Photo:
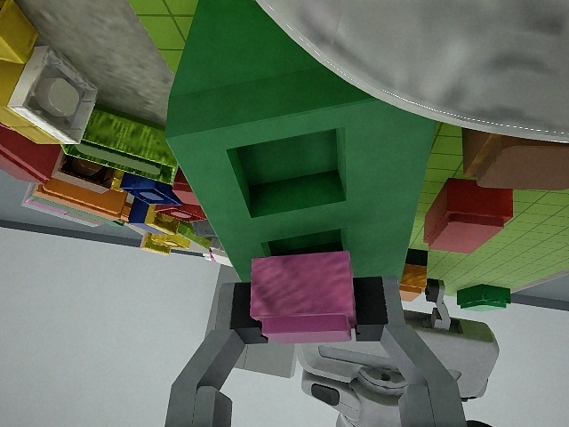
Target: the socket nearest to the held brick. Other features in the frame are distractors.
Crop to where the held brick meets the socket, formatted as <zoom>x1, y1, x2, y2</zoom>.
<zoom>130, 130, 410, 410</zoom>
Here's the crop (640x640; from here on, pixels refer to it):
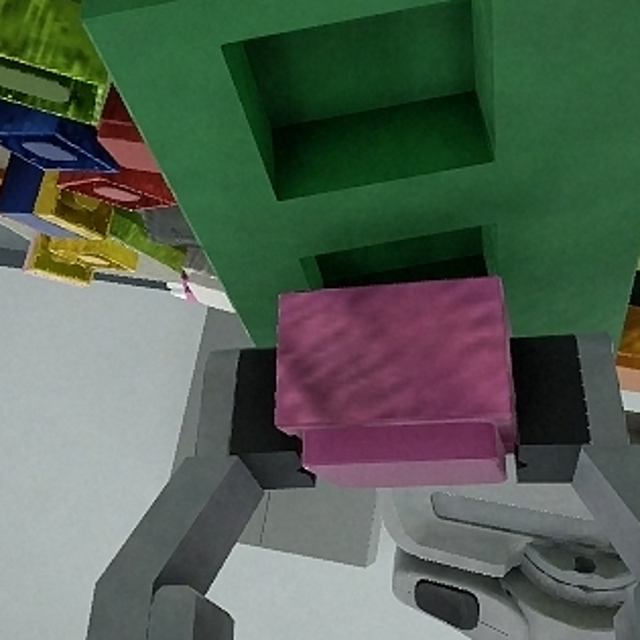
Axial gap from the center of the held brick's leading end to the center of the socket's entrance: 11.8 mm
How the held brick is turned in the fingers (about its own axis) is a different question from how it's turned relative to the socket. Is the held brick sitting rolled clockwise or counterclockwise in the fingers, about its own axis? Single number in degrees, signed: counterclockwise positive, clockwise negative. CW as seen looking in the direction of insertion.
5
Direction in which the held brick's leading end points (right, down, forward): [-0.01, -0.90, 0.43]
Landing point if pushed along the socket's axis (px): (393,253)
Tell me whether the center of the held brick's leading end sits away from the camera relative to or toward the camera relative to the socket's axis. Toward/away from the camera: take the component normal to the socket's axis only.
Toward
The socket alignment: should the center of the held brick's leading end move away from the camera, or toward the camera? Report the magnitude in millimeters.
Away, 12.5 mm
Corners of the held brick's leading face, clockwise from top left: (278,292), (500,274), (513,337), (330,349)
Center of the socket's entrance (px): (406,289)
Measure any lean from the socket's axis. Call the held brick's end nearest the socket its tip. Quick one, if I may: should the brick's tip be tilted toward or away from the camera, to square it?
Away
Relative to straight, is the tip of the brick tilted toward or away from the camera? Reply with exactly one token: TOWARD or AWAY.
TOWARD
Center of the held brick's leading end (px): (405,316)
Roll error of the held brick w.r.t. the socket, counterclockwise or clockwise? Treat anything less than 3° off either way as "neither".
Counterclockwise
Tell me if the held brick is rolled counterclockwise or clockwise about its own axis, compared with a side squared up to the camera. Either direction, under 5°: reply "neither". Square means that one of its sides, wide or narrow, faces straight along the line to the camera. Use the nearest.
Counterclockwise
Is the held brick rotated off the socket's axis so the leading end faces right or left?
Right
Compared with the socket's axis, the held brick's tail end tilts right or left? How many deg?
Left, 8°
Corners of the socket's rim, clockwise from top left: (298,258), (496,222), (498,316), (330,346)
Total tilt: 13°
